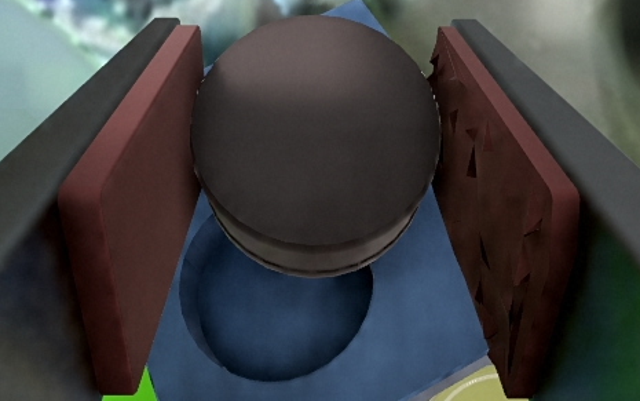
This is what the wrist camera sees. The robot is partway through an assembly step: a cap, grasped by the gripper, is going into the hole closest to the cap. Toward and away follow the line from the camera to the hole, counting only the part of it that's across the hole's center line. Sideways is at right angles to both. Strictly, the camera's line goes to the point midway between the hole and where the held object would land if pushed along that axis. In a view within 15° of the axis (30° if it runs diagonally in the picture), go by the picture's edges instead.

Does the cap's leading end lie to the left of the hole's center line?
no
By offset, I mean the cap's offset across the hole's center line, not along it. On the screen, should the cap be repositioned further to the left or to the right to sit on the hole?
It should be repositioned further to the left.
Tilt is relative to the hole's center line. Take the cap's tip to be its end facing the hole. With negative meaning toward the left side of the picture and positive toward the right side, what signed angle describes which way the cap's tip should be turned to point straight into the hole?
+3°
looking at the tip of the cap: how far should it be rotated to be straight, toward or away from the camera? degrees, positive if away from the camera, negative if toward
-10°
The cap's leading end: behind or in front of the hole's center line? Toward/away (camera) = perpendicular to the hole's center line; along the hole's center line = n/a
behind
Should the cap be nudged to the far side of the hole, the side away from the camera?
No
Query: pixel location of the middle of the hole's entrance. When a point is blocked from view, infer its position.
(274, 275)
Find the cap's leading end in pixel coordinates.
(314, 168)
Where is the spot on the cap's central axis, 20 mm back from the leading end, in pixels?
(315, 119)
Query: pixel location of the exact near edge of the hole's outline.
(309, 374)
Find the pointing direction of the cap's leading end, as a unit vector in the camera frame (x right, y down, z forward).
[0.00, 0.38, 0.93]
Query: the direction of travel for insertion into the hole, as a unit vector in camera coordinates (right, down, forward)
[0.12, 0.50, 0.86]
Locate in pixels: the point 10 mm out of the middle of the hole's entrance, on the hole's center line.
(264, 257)
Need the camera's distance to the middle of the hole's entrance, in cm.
10.5 cm
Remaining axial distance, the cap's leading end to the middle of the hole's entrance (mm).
18.2 mm
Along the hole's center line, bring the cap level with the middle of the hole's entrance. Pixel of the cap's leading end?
(324, 212)
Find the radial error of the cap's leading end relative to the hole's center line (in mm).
14.4 mm
